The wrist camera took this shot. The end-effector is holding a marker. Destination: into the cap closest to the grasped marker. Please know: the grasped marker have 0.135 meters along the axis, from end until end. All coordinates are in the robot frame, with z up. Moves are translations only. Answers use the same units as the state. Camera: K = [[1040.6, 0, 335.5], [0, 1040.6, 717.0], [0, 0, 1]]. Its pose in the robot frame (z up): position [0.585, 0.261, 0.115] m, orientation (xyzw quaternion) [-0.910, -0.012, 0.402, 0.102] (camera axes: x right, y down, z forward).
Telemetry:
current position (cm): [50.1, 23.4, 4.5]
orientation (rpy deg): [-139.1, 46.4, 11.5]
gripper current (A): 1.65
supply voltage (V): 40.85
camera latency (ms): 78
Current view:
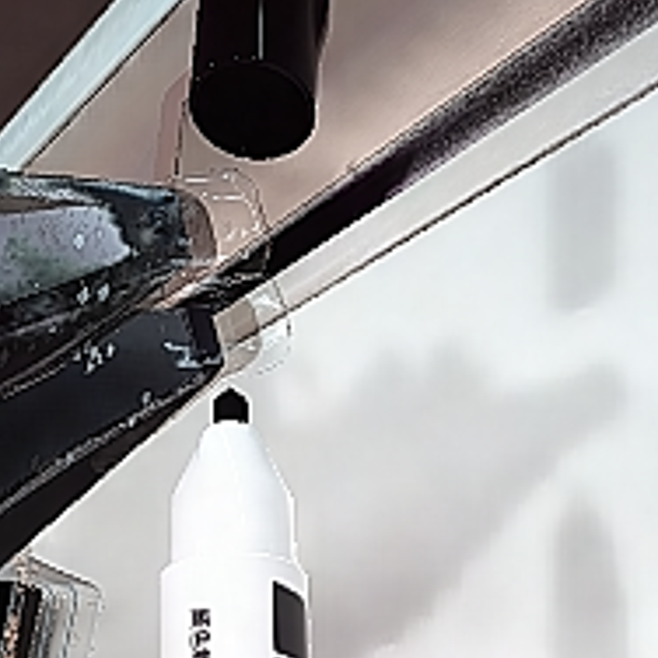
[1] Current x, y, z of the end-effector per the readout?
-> [50.1, 23.4, 4.5]
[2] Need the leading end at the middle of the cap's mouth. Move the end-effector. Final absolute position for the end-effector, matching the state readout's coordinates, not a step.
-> [50.0, 26.9, 4.6]
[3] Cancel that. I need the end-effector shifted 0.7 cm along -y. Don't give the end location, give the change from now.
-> [0.0, -0.7, 0.0]
